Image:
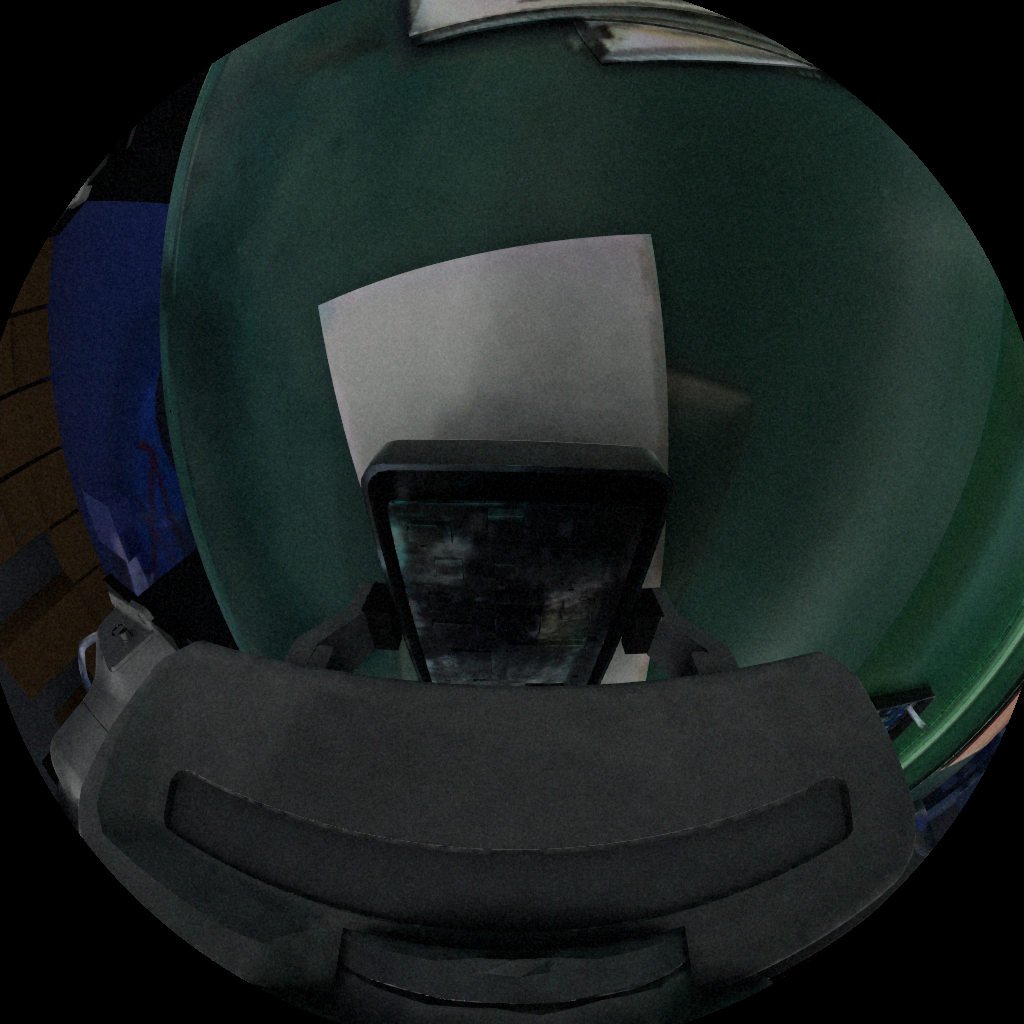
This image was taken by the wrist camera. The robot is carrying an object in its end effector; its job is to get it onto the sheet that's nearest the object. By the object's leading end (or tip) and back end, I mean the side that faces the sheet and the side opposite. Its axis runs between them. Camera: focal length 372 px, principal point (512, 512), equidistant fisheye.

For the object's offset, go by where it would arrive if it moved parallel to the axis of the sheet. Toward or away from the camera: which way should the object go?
Away from the camera
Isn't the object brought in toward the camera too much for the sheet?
Yes
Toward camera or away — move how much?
7.9 mm away from the camera.
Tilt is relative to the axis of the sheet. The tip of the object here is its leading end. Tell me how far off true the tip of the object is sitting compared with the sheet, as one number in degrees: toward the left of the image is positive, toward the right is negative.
11°
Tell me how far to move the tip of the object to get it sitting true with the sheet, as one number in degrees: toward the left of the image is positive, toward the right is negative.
-11°
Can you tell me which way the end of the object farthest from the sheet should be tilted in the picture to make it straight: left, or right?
Left
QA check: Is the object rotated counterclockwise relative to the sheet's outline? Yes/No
No
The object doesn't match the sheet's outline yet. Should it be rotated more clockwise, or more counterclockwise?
It should be rotated more counterclockwise.
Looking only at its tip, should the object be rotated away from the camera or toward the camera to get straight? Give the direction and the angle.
Away from the camera, 8°
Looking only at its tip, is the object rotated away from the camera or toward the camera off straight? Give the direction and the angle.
Toward the camera, 8°
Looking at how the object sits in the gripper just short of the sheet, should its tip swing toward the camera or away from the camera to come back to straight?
Its tip should swing 8° away from the camera.
